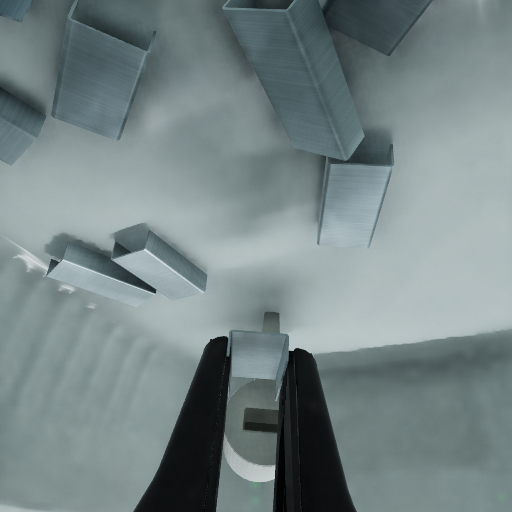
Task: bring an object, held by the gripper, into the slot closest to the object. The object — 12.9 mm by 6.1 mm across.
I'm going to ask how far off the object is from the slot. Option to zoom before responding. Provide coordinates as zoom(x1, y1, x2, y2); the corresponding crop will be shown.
zoom(180, 320, 320, 460)
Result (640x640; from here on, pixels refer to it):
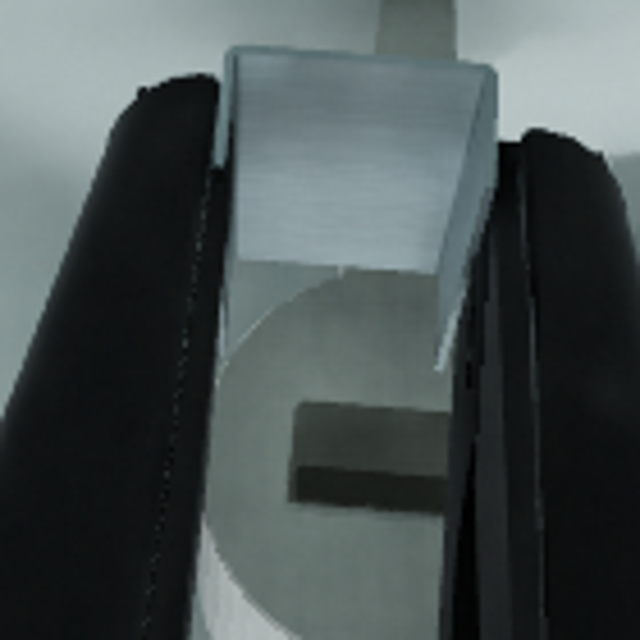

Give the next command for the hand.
Move the object 5.3 mm right and 2.4 mm toward the bottom of the picture. Then slide it straight in.

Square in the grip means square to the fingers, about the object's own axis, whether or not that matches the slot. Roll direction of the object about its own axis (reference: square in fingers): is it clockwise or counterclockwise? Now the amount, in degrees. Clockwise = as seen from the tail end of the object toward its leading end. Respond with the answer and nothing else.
0.0 deg

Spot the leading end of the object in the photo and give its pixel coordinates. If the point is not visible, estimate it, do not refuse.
x=333, y=309

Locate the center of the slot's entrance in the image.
x=393, y=458

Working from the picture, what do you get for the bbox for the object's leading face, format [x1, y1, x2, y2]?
[215, 249, 447, 371]

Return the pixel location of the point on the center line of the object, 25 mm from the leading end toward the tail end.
x=353, y=148

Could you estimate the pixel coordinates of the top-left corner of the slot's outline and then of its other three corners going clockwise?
x=295, y=398, x=497, y=416, x=493, y=520, x=286, y=502

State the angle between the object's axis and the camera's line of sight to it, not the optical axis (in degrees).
17.5 deg

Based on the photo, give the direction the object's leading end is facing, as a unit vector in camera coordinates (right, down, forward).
[-0.05, 0.53, 0.84]

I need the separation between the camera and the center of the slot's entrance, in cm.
15.7 cm

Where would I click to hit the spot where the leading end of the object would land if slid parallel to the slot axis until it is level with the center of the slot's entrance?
x=313, y=420
